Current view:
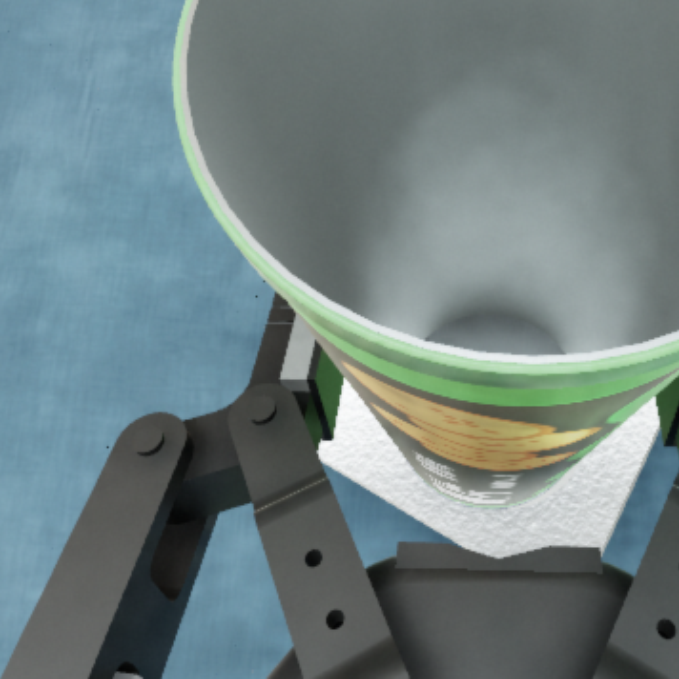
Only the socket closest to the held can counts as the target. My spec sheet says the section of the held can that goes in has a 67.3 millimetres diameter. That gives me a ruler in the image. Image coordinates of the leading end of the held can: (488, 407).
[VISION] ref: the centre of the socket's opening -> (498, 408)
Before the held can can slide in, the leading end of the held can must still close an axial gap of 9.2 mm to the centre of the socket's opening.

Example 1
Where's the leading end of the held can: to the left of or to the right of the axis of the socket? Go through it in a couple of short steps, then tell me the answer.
Bottom at (488, 407), socket at (498, 408)
Gap along the axis ≈ 9.2 mm
Pushed straight in, it lands at (488, 407)
Its miss has a component of 9.9 px to the left
Scale that way ≈ 2.75 px/mm
Offset = 9.9 / 2.75 = 3.6 mm
Answer: left
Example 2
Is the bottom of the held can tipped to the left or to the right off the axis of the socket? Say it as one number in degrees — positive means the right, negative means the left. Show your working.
Bottom at (488, 407)
50 mm back along its center line: (491, 375)
If it were straight, that would be at (488, 402)
The difference has a component of 3.9 px to the right
At about 3.5 px/mm, that's 3.9 / 3.5 = 1.1 mm
Its rear end leans asin(1.1 / 50) = 1° that way, so its bottom points to the left
Answer: -1
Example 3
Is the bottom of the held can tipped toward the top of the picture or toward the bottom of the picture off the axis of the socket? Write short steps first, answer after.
Bottom at (488, 407)
50 mm back along its center line: (491, 375)
If it were straight, that would be at (488, 402)
The difference has a component of 27.3 px toward the top of the picture
At about 3.58 px/mm, that's 27.3 / 3.58 = 7.6 mm
Its rear end leans asin(7.6 / 50) = 9° that way, so its bottom points toward the bottom of the picture
Answer: down
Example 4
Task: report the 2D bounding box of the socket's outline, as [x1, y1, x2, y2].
[404, 314, 593, 509]
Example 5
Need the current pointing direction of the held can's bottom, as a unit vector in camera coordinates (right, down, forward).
[0.02, 0.42, 0.91]
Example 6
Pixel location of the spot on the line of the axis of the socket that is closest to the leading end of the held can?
(499, 407)
